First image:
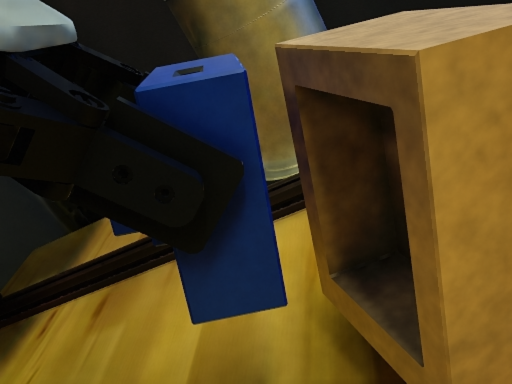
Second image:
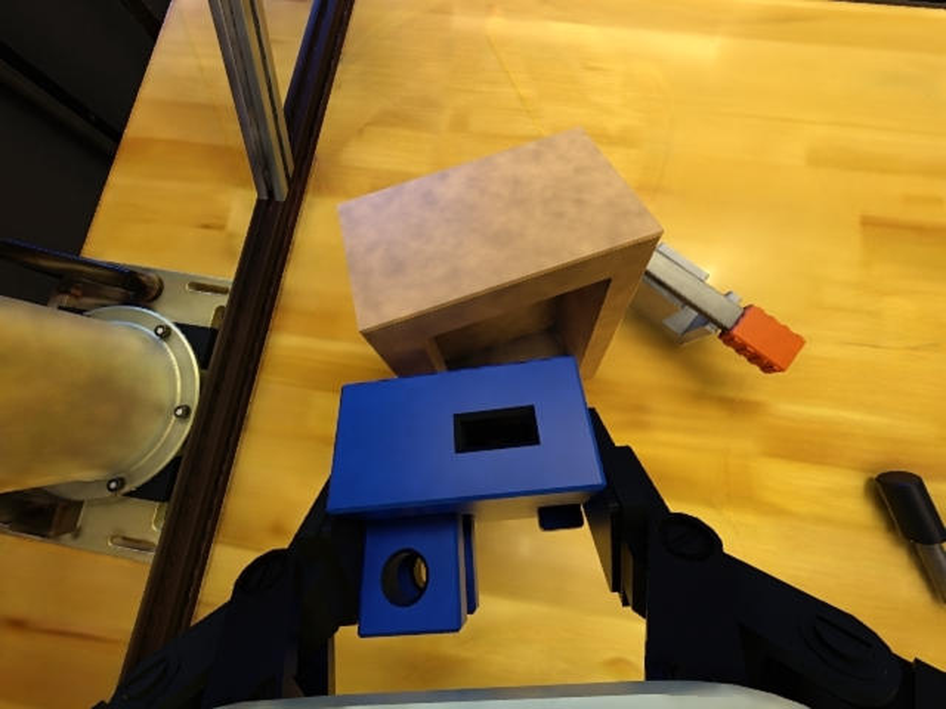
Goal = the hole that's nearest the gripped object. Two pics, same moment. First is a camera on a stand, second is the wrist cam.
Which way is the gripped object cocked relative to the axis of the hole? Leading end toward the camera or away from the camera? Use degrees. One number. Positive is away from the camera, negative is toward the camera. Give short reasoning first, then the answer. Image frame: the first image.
If it were straight, the gripped object would be seen about 76° from end-on
It's seen about 88° from end-on
Its back end leans 88 - 76 = 12° away from the camera, so its leading end points toward the camera
=> -12
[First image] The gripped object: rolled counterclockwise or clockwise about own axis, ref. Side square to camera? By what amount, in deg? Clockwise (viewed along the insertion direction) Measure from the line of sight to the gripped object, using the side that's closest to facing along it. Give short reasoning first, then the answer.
Across its leading end, its midline runs from (239, 58) to (276, 264)
Square to the camera, that would run from (238, 61) to (279, 274)
So it's rolled about 17° clockwise
=> Clockwise, 17°
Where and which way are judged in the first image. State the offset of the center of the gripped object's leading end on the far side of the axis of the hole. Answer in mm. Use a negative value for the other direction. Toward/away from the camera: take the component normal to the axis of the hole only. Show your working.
The first image: leading end at (259, 169), hole at (353, 214)
The second image: leading end at (475, 416), hole at (518, 362)
Let g be the gap along the axis, d the offset away from the first image's camera, and s the offset downward in the first image
s ≈ -24.9 mm
In the first image it looks 25.9 mm out along the axis: 0.93 g + 0.38 d + 0.03 s = 25.9
In the second image it looks -21.6 mm across the axis (right is positive): -0.97 d + 0.24 s = -21.6
Solving: g = 22.1 mm, d = 16.1 mm
=> 16.1
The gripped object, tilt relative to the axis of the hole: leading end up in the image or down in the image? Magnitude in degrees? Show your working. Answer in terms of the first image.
Leading end at (259, 169)
10 mm back along its center line: (231, 174)
If it were straight, that would be at (233, 177)
The difference has a component of 3.4 px up in the image
At about 2.8 px/mm, that's 3.4 / 2.8 = 1.2 mm
Its back end leans asin(1.2 / 10) = 7° that way, so its leading end points down in the image
=> Down, 7°
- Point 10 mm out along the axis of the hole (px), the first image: (326, 223)
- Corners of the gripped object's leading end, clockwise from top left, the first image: (234, 52), (246, 67), (288, 307), (267, 232)
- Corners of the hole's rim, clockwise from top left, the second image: (419, 341), (612, 276), (577, 374), (460, 414)
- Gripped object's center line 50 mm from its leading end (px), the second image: (487, 583)
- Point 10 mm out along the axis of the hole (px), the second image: (526, 382)
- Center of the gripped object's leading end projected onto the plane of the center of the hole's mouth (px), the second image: (458, 363)
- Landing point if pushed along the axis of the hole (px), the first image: (315, 151)
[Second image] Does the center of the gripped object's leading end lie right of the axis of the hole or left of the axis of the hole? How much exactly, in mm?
Left, 23.2 mm
